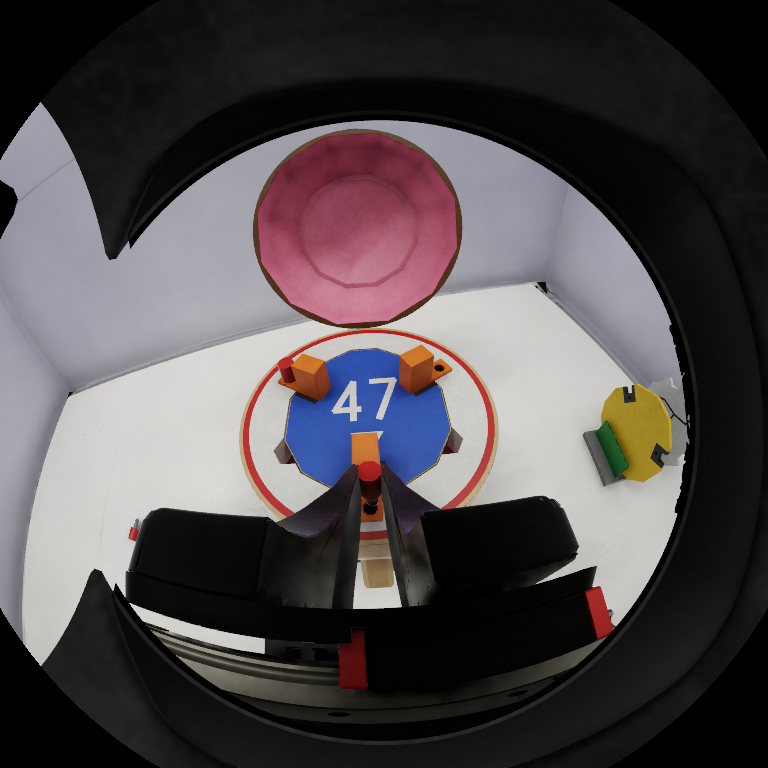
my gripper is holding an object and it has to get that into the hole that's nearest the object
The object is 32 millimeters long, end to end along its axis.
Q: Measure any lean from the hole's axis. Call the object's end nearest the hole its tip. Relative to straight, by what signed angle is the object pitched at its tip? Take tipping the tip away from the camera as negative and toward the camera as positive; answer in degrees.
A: +12°
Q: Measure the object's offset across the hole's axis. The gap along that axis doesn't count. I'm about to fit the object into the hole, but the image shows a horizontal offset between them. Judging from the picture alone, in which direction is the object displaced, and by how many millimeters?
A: Right, 2.1 mm.
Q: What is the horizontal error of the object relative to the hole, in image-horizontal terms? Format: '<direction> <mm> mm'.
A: right 2.1 mm
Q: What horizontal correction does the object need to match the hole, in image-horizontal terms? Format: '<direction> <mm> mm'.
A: left 2.1 mm
